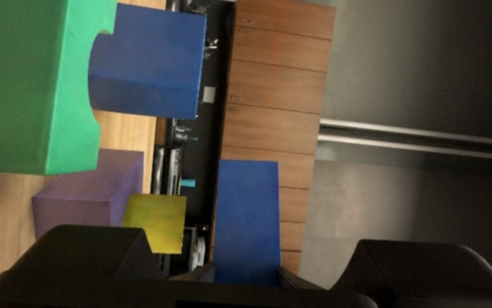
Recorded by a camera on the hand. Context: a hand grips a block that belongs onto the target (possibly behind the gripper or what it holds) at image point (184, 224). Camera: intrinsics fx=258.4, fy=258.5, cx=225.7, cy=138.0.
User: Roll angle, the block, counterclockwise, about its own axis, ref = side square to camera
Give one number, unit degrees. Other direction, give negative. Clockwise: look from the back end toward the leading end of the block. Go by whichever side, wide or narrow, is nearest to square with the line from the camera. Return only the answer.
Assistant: -2
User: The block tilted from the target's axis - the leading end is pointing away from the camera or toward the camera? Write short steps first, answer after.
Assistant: If it were straight, the block would be seen about 97° from end-on
It's seen about 85° from end-on
Its back end leans 97 - 85 = 12° toward the camera, so its leading end points away from the camera
Final answer: away
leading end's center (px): [220, 225]
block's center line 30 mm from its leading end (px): [263, 227]
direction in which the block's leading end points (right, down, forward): [-1.00, -0.02, 0.08]
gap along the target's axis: 25.3 mm
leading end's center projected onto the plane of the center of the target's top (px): [184, 223]
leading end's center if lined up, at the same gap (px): [219, 226]
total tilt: 12 deg
